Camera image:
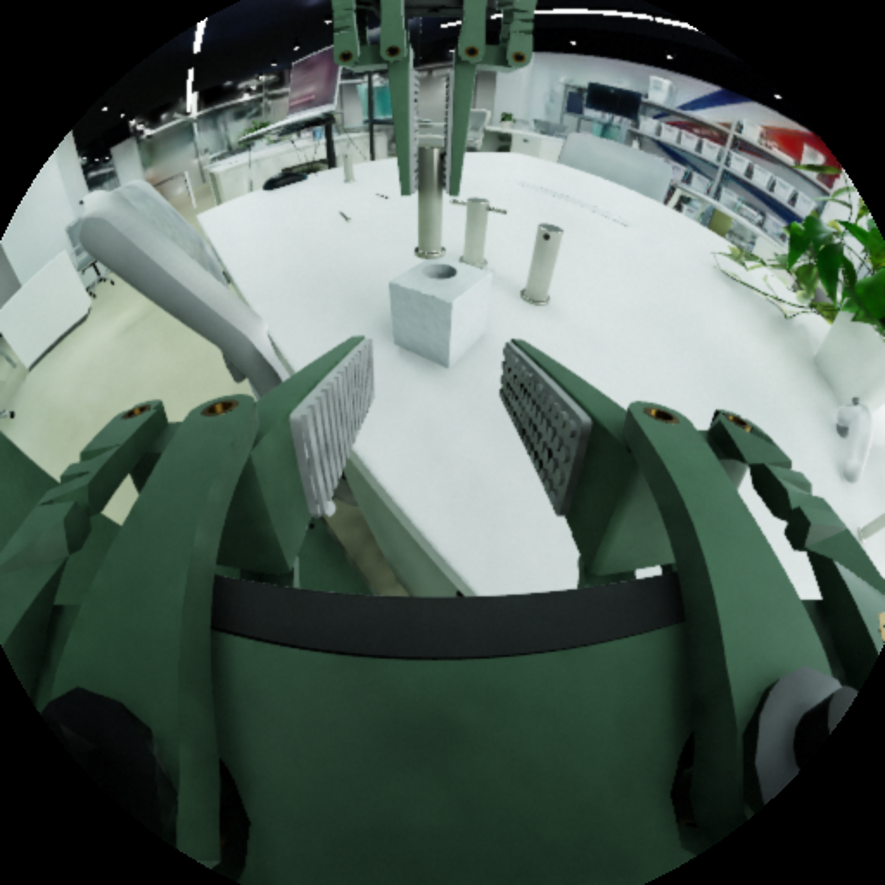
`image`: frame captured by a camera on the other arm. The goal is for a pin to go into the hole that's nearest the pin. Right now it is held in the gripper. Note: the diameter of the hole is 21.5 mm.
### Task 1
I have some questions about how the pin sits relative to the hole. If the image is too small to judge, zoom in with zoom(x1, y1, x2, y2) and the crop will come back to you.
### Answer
zoom(320, 140, 510, 330)
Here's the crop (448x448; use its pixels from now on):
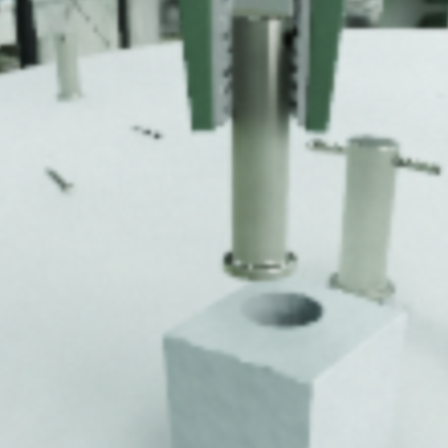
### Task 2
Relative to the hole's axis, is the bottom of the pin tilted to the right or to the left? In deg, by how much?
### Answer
0 deg
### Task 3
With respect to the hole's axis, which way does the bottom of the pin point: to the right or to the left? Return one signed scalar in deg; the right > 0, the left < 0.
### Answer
0
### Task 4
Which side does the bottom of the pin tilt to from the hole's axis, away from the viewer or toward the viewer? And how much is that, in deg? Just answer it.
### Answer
3 deg toward
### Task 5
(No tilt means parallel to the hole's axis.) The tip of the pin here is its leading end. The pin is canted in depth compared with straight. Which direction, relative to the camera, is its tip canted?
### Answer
Toward the camera
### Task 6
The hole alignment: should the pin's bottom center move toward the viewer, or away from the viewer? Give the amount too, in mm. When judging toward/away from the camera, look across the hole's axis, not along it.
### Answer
Unclear from this view: somewhere between 4.0 mm toward and 7.0 mm away. A closer look or another angle would help.
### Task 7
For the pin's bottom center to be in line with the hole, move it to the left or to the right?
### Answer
right
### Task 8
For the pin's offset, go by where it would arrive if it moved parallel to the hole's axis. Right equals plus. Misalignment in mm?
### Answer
-5.9 mm
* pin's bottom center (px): (259, 269)
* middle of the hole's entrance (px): (282, 309)
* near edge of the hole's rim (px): (282, 328)
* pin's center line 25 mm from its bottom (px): (260, 174)
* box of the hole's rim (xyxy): [240, 292, 323, 327]
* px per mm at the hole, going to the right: 3.9
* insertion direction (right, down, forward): [-0.03, 0.56, 0.83]
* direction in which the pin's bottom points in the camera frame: [-0.02, 0.61, 0.80]
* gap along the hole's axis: 12.5 mm
